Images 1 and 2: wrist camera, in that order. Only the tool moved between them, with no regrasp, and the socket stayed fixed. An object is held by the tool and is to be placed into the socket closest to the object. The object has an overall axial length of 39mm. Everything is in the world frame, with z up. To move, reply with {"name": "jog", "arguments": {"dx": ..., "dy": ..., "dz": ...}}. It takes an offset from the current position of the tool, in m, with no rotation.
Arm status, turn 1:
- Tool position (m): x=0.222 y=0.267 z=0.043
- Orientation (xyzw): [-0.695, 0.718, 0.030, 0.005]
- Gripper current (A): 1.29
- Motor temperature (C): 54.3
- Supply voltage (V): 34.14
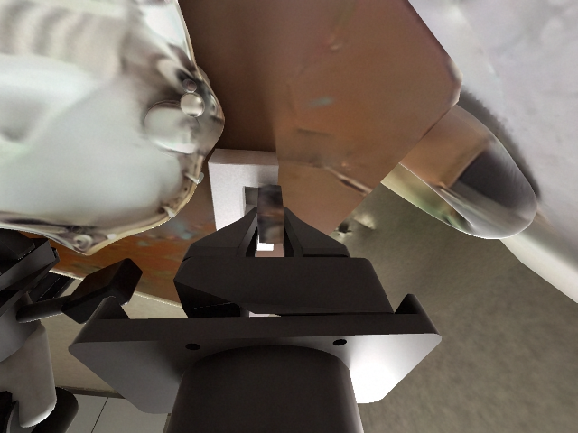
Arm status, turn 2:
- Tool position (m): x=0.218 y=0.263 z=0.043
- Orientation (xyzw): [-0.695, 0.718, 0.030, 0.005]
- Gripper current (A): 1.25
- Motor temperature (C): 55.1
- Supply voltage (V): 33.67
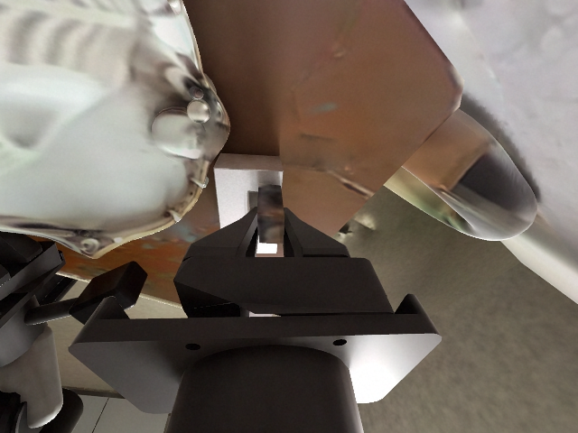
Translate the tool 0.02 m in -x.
{"name": "jog", "arguments": {"dx": -0.020, "dy": 0.000, "dz": 0.000}}
